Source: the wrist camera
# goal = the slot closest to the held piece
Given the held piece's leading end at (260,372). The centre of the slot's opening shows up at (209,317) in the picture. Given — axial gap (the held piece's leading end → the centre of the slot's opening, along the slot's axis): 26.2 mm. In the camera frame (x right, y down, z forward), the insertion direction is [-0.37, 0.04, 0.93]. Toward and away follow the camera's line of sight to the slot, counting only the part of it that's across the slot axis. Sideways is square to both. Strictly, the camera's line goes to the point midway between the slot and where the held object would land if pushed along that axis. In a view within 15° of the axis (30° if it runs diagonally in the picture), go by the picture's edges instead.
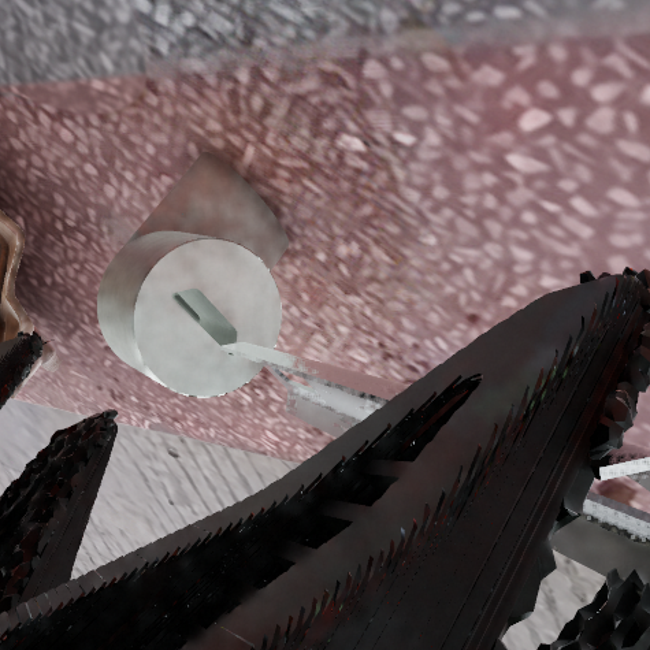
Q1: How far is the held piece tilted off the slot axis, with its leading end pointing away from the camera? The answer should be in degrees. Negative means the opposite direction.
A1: 13

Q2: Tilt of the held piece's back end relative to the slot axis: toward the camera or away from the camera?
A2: toward

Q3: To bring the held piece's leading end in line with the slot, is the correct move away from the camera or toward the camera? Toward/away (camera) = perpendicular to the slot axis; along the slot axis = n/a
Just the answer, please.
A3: toward

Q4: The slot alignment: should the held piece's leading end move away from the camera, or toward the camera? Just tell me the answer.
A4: toward

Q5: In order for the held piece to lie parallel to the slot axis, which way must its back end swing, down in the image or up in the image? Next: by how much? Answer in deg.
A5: down, 1°

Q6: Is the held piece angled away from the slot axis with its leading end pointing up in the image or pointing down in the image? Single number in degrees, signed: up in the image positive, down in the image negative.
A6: -1

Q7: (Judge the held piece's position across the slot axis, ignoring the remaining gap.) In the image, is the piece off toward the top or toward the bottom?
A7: Bottom

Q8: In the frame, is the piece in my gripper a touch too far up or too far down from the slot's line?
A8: down

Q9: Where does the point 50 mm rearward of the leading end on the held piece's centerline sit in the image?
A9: (310,391)

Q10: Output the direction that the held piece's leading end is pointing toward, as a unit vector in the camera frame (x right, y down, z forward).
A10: [-0.17, 0.14, 0.97]

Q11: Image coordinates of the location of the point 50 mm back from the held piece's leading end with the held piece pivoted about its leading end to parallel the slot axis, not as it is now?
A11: (363,416)

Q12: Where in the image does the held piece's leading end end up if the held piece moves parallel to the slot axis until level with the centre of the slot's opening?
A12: (221,354)

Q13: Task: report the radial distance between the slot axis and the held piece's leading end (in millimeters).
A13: 9.8 mm
